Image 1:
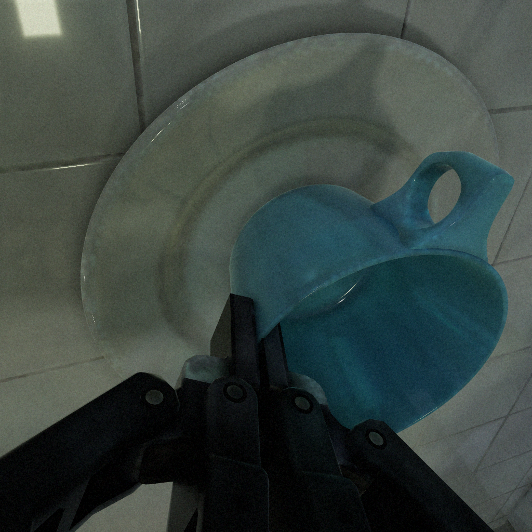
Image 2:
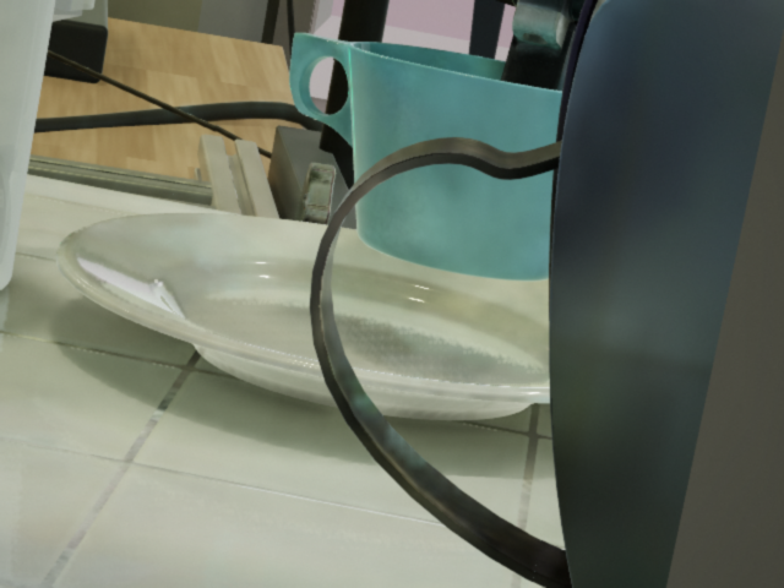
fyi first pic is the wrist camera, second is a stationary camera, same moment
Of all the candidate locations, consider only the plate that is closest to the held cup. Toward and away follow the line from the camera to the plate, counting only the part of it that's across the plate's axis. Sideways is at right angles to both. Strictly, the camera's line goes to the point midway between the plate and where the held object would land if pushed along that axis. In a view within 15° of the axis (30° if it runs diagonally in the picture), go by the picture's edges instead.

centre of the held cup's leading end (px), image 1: (306, 253)
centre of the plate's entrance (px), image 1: (313, 266)
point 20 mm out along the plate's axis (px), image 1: (332, 293)
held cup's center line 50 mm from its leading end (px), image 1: (358, 335)
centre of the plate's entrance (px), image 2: (380, 298)
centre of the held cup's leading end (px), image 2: (456, 259)
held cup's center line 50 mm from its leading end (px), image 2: (486, 113)
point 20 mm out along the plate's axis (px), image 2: (391, 239)
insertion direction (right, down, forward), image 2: [-0.17, 0.96, 0.22]
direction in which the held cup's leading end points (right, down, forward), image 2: [-0.20, 0.97, 0.17]
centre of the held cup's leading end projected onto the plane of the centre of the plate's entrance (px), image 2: (448, 302)
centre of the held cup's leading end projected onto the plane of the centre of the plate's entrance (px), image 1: (292, 233)
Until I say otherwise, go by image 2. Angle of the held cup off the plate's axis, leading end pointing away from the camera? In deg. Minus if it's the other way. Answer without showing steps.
-3
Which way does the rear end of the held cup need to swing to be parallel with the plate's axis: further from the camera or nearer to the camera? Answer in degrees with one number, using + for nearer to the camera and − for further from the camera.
3
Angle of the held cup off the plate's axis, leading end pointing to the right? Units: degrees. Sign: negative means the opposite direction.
-1
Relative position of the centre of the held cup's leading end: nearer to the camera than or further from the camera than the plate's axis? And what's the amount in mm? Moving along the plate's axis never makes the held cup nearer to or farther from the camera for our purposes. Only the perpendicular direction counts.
further, 12.4 mm
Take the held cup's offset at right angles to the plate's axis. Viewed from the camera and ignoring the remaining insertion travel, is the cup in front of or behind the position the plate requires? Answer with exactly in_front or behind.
behind
